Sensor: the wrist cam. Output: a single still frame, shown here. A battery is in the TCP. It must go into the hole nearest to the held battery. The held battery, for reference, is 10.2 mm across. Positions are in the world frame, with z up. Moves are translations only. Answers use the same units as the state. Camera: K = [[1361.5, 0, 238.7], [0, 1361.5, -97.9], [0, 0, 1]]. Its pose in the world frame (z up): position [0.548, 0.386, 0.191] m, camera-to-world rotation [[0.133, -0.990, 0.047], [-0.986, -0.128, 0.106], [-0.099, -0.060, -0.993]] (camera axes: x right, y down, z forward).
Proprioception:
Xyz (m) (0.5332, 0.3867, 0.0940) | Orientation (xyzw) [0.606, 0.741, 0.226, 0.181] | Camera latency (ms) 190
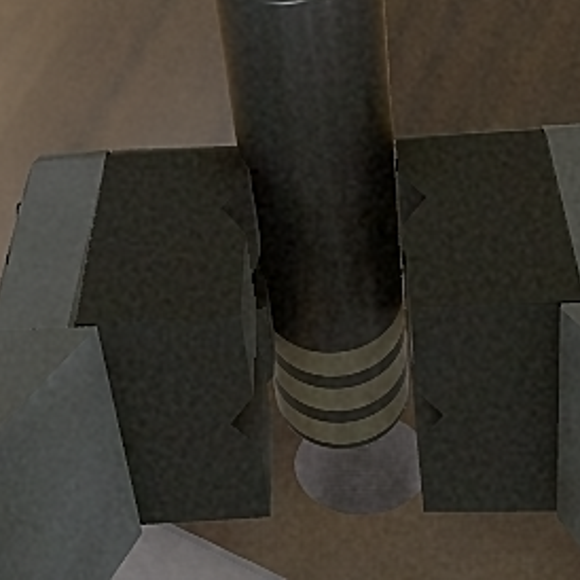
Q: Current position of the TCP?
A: (0.5332, 0.3867, 0.0940)
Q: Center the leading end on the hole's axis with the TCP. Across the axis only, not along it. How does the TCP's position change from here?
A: (0.0014, -0.0007, -0.0025)
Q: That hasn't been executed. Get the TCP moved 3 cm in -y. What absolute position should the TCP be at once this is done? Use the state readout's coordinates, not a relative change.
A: (0.5332, 0.3567, 0.0940)
